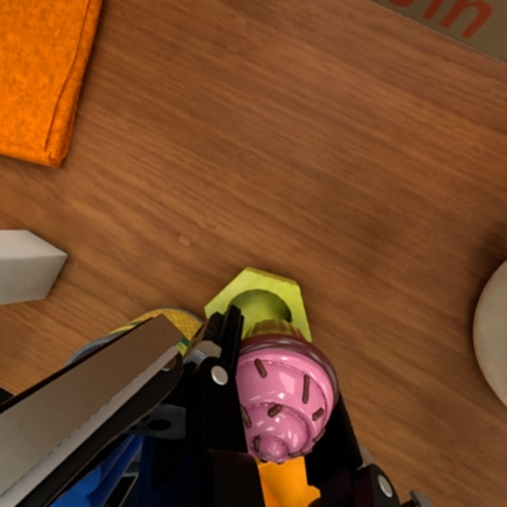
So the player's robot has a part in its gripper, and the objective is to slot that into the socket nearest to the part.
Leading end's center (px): [273, 345]
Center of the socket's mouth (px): [257, 324]
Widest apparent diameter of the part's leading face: 66 px
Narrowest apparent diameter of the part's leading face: 53 px
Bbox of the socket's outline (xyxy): [221, 289, 293, 359]
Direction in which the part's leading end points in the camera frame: [0.06, -0.33, 0.94]
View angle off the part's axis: 39°
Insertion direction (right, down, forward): [0.06, -0.02, 1.00]
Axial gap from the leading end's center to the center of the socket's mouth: 12.6 mm
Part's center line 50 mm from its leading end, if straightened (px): [275, 407]
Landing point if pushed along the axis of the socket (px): [273, 336]
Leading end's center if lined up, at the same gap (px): [256, 332]

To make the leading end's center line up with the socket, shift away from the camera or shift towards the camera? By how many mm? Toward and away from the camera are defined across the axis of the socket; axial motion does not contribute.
Towards, 6.1 mm

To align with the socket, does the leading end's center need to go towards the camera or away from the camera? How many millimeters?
Towards, 6.1 mm

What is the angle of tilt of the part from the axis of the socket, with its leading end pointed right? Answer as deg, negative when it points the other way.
-1

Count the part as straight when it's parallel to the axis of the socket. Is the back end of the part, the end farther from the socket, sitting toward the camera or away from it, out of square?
Away from it
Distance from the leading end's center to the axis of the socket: 10.9 mm
